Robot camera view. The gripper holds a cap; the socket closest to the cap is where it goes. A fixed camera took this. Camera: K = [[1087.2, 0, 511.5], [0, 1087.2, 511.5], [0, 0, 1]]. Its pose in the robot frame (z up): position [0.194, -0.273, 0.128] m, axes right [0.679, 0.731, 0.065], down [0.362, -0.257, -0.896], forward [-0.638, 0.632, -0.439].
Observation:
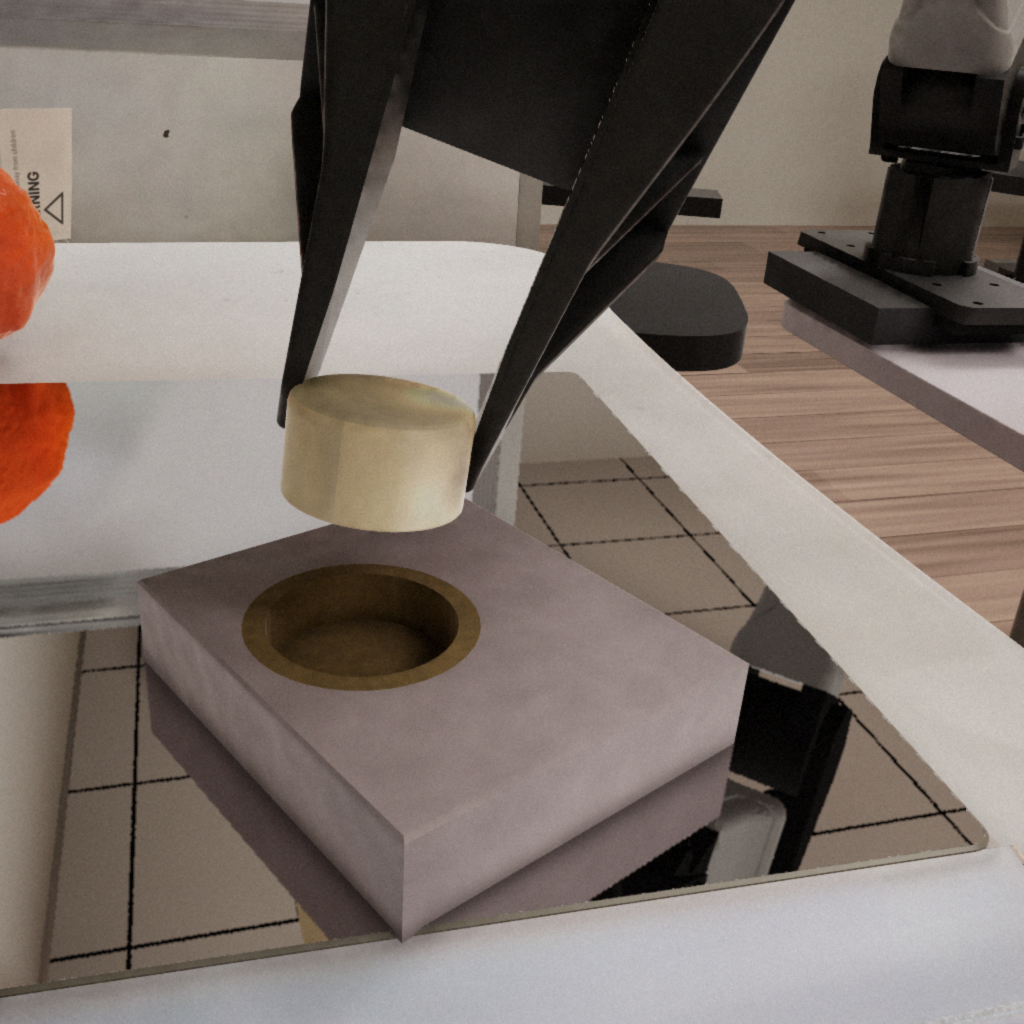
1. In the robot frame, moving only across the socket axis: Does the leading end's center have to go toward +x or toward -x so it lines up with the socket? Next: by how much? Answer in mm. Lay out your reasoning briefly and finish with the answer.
Move to the right ≈ -1.5 mm, along [0.59, 0.81, 0.00]
Move away from the viewer ≈ -1.2 mm, along [-0.81, 0.59, 0.00]
x: -1.5 × 0.59 + -1.2 × -0.81 = 0.1 mm
Answer: +x, 0.1 mm

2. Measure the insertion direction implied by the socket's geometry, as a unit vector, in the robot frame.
[0.00, 0.00, -1.00]

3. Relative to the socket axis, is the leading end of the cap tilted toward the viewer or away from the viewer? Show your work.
Leading end at (372, 496)
10 mm back along its center line: (379, 439)
If it were straight, that would be at (373, 440)
The difference has a component of 1.8 px away from the viewer
At about 2.39 px/mm, that's 1.8 / 2.39 = 0.8 mm
Its top leans asin(0.8 / 10) = 5° that way, so its leading end points toward the viewer
Answer: Toward

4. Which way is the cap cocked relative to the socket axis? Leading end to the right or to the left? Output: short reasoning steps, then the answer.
Leading end at (372, 496)
10 mm back along its center line: (379, 439)
If it were straight, that would be at (373, 440)
The difference has a component of 6.4 px to the right
At about 6.26 px/mm, that's 6.4 / 6.26 = 1.0 mm
Its top leans asin(1.0 / 10) = 6° that way, so its leading end points to the left
Answer: Left

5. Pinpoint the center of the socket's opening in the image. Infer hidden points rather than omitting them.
(362, 621)

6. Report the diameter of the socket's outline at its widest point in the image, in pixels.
193 px

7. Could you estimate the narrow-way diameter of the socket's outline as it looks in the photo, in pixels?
103 px

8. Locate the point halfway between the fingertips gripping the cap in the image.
(382, 444)

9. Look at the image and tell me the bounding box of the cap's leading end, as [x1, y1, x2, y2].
[279, 464, 462, 533]

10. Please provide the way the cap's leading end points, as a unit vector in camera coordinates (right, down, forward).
[-0.16, 0.92, 0.35]

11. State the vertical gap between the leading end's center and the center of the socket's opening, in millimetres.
23.4 mm

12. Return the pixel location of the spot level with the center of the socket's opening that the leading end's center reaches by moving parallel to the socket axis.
(371, 617)
